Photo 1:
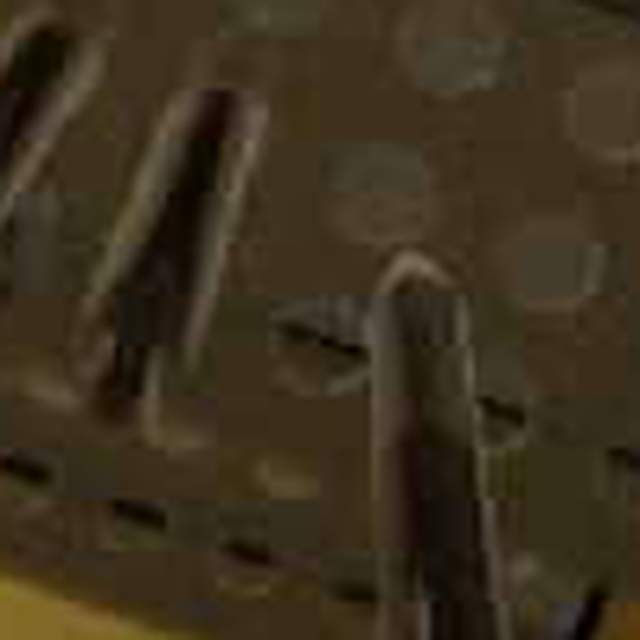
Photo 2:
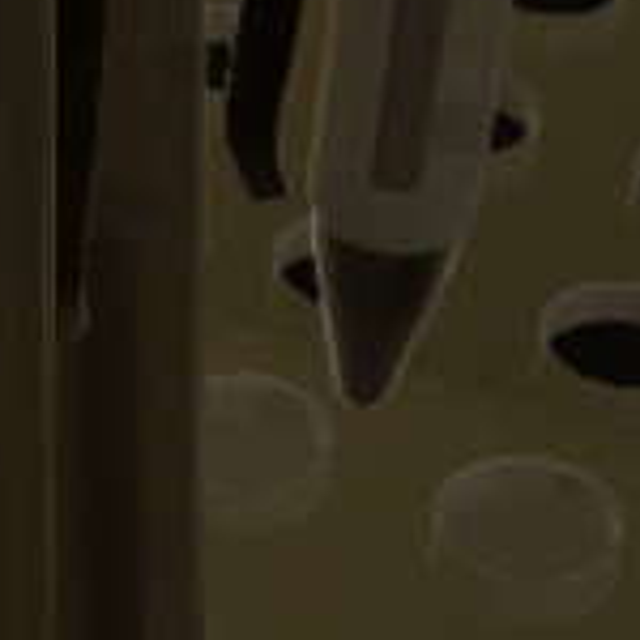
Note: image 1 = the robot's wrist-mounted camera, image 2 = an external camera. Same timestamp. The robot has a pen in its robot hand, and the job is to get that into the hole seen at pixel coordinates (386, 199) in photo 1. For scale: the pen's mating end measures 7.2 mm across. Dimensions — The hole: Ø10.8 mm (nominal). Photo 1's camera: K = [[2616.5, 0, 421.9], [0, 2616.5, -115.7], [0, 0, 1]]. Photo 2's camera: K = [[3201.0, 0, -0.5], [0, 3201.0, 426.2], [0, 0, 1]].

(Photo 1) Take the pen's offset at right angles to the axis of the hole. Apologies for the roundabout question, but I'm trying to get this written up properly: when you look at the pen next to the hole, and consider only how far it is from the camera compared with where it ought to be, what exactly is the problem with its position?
It's too far from the camera

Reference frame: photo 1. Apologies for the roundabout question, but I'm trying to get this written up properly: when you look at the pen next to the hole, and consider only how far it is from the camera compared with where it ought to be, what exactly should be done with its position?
Move it closer to the camera

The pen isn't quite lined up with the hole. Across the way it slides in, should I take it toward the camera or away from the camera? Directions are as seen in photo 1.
toward

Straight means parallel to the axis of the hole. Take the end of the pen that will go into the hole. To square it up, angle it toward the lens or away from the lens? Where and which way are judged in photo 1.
Away from the lens

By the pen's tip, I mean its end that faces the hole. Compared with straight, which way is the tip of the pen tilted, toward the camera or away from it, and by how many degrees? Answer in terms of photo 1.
Toward the camera, 4°

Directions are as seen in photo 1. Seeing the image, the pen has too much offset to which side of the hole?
The right

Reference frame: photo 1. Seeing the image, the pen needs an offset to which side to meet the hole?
The left

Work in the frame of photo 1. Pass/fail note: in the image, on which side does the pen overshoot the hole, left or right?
Right
